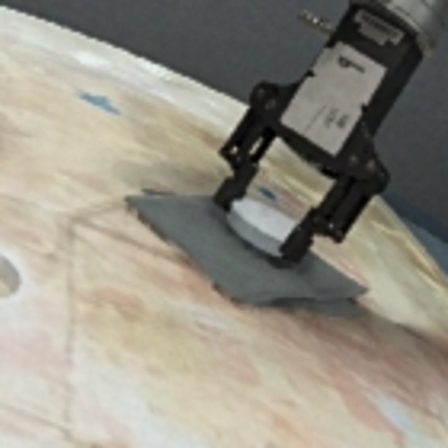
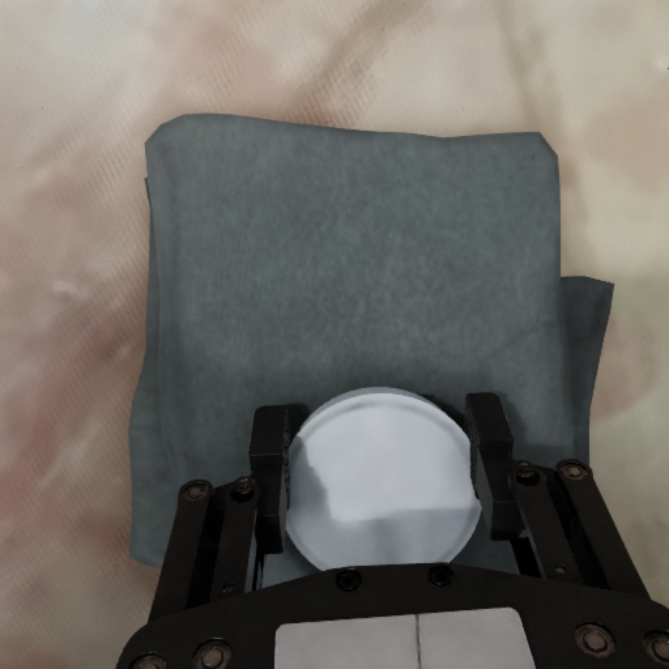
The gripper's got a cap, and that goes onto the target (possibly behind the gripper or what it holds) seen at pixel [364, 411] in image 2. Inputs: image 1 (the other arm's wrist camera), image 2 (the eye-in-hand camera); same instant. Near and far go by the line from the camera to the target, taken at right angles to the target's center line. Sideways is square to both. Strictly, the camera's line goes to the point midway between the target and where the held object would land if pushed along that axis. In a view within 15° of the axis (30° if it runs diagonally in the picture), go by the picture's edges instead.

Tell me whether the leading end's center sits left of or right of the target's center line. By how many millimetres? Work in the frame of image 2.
Right, 1.3 mm
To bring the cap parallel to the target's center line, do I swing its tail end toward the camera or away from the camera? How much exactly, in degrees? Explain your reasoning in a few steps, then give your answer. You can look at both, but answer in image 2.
If it were straight, the cap would be seen about 26° from end-on
It's seen about 23° from end-on
Its tail end leans 26 - 23 = 3° toward the camera, so its leading end points away from the camera
Answer: Away, 3 deg
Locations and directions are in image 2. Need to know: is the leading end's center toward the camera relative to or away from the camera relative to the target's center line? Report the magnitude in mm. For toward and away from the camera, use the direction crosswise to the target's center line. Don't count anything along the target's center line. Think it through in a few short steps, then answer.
Image 2: leading end at (378, 477), target at (364, 411)
Image 1: leading end at (265, 235), target at (250, 244)
Let g be the gap along the axis, d the offset away from image 2's camera, and s the offset to the right in image 2
s ≈ 1.3 mm
In image 2 it looks 17.7 mm out along the axis: 0.35 g + 0.94 d - 0.01 s = 17.7
In image 1 it looks 8.9 mm out along the axis: 0.96 g + 0.27 d + 0.11 s = 8.9
Solving: g = 4.3 mm, d = 17.3 mm
Answer: Away, 17.3 mm
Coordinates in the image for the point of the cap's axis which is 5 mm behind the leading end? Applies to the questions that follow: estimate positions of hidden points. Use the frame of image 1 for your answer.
(268, 228)
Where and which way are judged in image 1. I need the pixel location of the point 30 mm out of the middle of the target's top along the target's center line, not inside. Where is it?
(272, 199)
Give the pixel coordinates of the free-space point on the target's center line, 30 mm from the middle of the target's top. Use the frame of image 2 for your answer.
(370, 458)
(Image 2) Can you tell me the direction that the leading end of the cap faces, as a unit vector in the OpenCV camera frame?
[0.00, -0.18, 0.98]
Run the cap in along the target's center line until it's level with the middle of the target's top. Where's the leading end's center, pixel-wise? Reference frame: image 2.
(377, 470)
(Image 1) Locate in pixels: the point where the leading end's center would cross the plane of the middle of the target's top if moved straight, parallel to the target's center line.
(262, 241)
